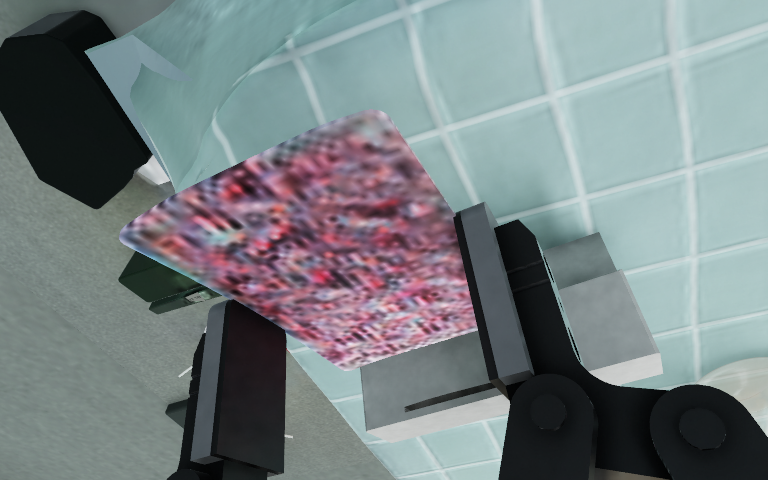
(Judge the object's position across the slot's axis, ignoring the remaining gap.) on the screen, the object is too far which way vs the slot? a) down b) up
b

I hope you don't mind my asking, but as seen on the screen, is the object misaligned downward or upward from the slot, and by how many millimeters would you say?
Upward, 4.3 mm

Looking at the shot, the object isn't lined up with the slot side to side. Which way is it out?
Left
